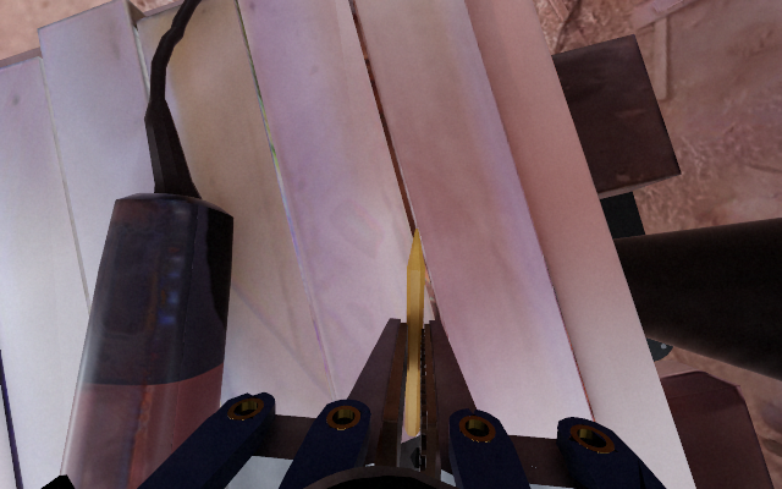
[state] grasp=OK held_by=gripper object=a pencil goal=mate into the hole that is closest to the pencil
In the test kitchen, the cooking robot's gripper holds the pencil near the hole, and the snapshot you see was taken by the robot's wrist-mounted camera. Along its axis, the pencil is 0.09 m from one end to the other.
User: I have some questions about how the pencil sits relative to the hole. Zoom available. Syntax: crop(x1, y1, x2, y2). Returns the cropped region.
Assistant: crop(370, 340, 510, 480)
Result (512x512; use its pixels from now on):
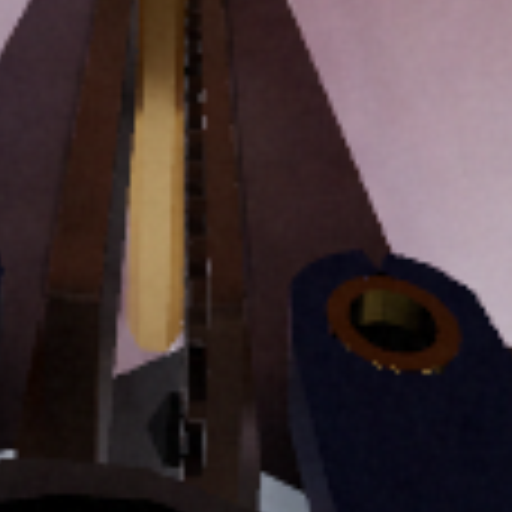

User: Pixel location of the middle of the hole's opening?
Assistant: (187, 430)

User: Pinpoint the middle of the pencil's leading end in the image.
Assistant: (154, 328)

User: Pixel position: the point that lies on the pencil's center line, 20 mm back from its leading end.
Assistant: (157, 195)

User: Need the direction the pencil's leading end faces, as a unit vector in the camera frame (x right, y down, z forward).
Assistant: [0.01, 0.95, 0.31]

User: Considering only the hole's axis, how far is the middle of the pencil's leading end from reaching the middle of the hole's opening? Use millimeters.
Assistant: 11.4 mm

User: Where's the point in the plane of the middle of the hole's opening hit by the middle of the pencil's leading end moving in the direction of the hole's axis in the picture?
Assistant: (152, 391)

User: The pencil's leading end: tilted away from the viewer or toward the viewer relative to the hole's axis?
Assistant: toward

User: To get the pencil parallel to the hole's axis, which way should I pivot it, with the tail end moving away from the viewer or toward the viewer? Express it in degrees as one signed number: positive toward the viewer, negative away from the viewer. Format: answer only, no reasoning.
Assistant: +4

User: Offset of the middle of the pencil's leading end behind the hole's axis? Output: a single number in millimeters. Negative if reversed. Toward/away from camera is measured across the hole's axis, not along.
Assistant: +4.0

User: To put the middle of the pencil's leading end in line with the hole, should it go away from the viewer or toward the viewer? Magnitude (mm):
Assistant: toward, 4.0 mm
